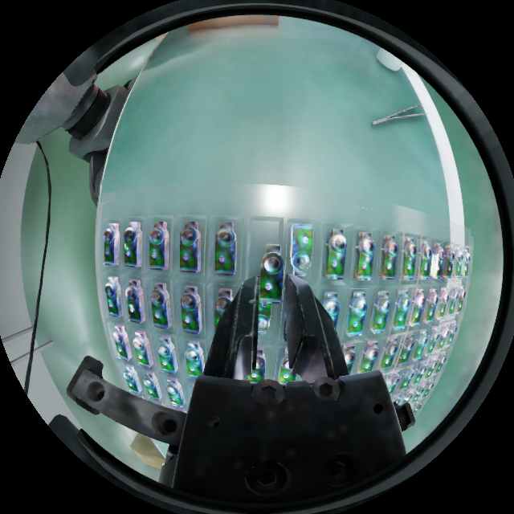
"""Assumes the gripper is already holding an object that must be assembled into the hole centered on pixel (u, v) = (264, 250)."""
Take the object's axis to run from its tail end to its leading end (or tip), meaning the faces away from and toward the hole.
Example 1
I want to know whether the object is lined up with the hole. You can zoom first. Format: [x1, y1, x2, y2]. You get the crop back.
[150, 150, 330, 330]
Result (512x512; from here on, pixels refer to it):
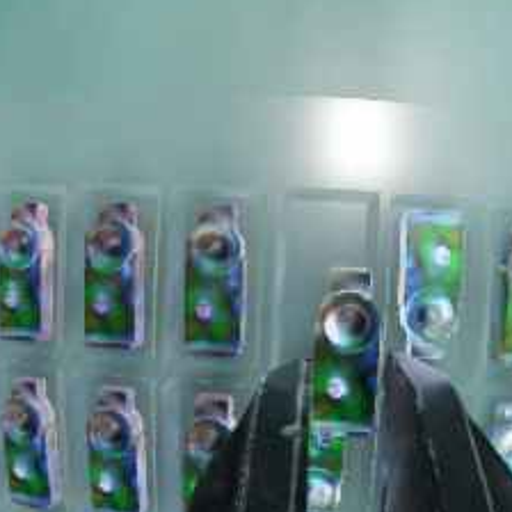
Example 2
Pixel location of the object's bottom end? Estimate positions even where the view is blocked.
(345, 347)
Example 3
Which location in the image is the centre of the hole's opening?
(325, 284)
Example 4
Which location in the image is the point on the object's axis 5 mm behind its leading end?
(346, 353)
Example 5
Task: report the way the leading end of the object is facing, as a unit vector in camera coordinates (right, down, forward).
[0.02, -0.15, 0.99]
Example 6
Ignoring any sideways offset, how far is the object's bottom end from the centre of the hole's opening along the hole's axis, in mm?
Can't tell exactly from nearly end-on: roughly 0 to 12 mm. A look from the side would help.
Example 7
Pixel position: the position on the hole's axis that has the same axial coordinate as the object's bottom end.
(326, 284)
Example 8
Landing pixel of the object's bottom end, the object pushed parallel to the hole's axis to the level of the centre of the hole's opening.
(343, 344)
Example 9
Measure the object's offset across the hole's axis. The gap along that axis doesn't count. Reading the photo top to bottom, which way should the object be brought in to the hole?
Toward the top
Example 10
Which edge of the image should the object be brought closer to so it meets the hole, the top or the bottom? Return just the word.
top
